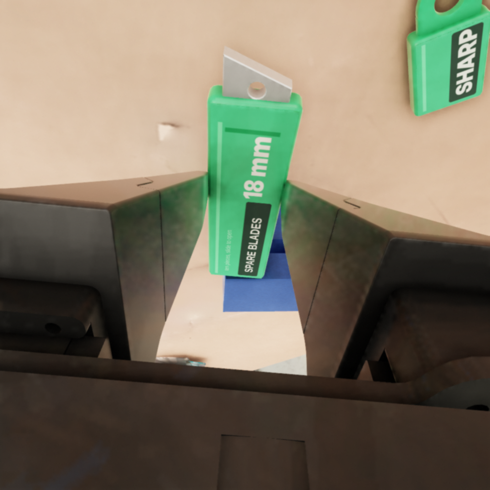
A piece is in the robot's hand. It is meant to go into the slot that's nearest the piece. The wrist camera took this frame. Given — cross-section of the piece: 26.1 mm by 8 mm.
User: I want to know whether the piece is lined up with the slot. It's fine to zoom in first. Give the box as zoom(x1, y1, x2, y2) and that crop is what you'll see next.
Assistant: zoom(110, 100, 350, 340)
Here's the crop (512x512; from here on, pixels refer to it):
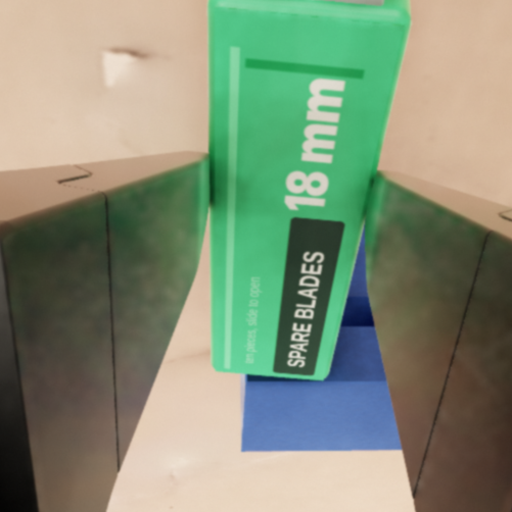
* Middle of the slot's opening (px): (332, 311)
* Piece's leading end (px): (270, 364)
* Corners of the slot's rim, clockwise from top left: (275, 295), (386, 296), (390, 326), (276, 326)
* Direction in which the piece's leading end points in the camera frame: [-0.08, 0.57, 0.82]
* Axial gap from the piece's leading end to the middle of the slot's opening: 1.1 mm
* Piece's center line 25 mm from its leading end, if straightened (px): (277, 298)
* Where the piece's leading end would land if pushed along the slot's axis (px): (269, 366)

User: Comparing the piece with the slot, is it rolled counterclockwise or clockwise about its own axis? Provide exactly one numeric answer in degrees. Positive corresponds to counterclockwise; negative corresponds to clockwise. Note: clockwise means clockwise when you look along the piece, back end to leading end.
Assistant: -6

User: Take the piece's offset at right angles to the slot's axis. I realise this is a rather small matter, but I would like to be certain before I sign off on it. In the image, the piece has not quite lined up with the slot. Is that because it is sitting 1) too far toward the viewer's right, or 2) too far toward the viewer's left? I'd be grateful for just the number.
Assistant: 2

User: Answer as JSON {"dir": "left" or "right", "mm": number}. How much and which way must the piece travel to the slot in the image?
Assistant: {"dir": "right", "mm": 12.1}

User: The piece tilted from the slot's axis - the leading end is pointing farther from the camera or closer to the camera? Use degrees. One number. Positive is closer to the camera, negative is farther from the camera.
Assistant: 0

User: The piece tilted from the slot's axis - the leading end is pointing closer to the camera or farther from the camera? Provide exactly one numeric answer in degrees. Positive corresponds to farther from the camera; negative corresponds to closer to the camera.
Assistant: 0

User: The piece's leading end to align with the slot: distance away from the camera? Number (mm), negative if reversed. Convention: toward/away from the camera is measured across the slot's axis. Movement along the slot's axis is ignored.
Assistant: +17.9

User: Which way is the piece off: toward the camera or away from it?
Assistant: Toward the camera, 17.9 mm.
